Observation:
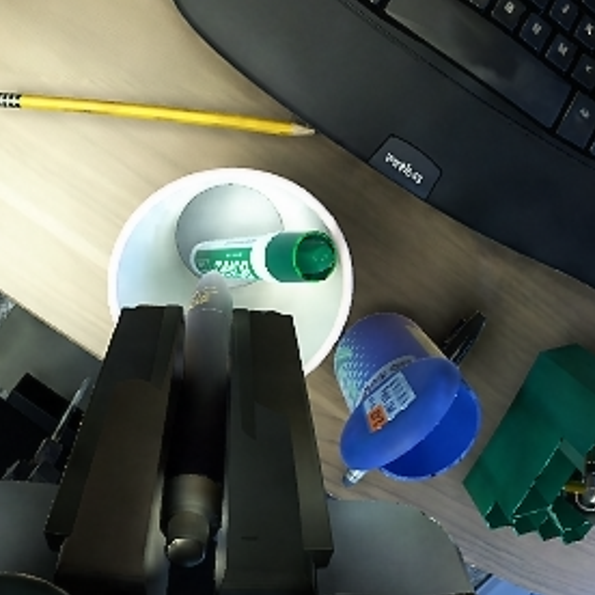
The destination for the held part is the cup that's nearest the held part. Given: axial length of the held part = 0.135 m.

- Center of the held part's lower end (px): x=213, y=278
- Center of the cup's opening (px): x=230, y=291
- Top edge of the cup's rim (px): x=232, y=175
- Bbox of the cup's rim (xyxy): [117, 178, 344, 394]
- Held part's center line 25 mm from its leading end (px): x=212, y=293
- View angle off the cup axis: 16.5°
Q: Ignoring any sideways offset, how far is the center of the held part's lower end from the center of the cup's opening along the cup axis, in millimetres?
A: Hard to tell from this far: about 19 to 41 mm. A closer look would settle it.
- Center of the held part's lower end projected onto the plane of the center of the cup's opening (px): x=215, y=258
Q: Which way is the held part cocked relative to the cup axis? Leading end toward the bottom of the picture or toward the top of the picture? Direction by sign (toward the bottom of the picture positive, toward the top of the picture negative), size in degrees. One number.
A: 6.4
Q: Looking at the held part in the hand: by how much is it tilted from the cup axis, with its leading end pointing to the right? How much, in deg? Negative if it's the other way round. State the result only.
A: -0.5
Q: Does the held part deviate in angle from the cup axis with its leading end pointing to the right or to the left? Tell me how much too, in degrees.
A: Left, 0.5°
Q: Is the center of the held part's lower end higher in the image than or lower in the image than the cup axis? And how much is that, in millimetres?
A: Higher, 12.1 mm
